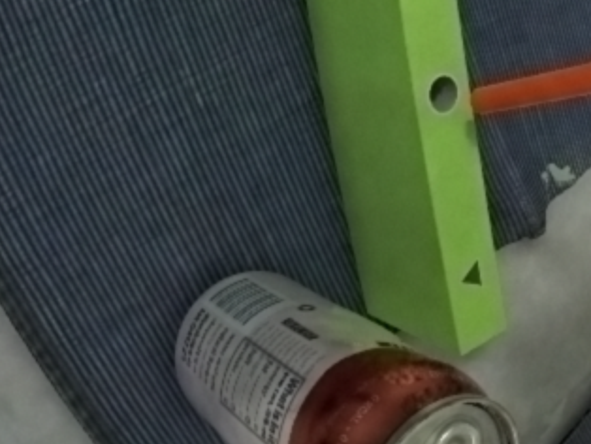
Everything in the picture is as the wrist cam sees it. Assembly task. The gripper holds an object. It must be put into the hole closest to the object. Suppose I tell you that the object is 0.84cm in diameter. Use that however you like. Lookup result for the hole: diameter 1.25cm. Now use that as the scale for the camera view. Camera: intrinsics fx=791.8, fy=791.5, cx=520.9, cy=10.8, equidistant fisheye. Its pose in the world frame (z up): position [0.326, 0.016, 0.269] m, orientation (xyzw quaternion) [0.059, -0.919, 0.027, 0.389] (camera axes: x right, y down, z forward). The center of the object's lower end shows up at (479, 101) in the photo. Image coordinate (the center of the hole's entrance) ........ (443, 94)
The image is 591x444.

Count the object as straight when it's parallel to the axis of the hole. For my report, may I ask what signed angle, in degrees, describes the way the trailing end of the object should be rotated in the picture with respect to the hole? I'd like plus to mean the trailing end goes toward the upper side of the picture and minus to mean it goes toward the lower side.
-11.5°

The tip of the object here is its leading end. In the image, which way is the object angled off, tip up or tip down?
Tip down

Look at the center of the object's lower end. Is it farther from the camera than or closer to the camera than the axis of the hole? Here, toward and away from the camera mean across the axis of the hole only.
closer

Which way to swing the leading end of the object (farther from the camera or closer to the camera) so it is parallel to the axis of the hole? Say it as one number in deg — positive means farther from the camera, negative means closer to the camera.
-4.0

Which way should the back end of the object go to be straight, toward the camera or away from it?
Away from the camera, by 4.0°.

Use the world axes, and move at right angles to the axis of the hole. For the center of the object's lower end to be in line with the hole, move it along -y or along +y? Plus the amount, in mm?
0.9 mm -y

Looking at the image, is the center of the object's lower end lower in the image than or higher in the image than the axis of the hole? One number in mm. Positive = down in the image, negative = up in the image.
+0.9

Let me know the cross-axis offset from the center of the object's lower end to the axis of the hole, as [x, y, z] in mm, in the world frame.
[-1.7, -0.9, 0.0]

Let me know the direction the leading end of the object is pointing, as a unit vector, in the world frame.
[-0.06, 0.20, -0.98]

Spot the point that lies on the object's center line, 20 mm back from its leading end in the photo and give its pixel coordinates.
(521, 92)

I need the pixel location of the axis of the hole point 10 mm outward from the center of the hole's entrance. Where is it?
(463, 96)

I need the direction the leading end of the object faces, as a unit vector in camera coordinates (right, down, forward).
[-0.68, 0.21, 0.71]

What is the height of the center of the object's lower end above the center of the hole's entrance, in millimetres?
19.9

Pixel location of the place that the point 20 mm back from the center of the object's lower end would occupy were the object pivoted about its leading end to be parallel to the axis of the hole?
(524, 106)

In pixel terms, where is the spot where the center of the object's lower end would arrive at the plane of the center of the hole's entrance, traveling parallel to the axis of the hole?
(439, 96)

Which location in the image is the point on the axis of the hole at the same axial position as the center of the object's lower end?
(483, 98)

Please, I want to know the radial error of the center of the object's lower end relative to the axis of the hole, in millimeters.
1.9

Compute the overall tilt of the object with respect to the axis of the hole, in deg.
12.2
